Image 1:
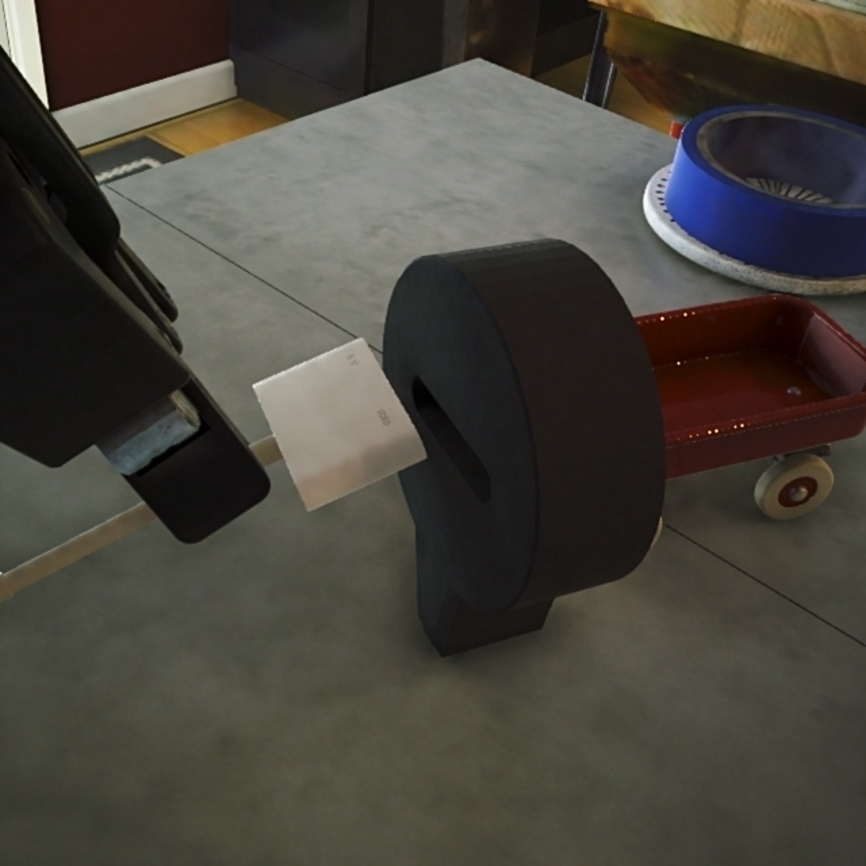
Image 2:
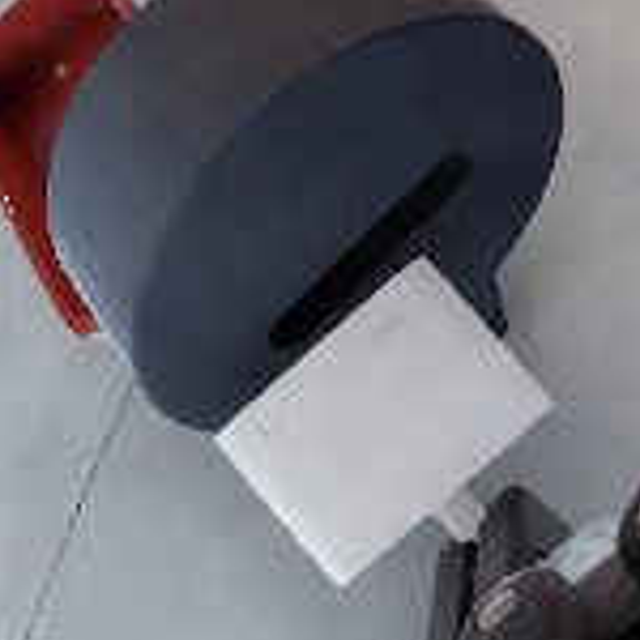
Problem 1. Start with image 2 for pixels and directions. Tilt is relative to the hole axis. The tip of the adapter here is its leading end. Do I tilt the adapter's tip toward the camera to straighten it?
No.
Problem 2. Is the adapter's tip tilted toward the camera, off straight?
Yes.
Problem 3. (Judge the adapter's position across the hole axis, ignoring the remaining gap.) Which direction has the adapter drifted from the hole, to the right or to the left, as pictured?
It has drifted to the left.
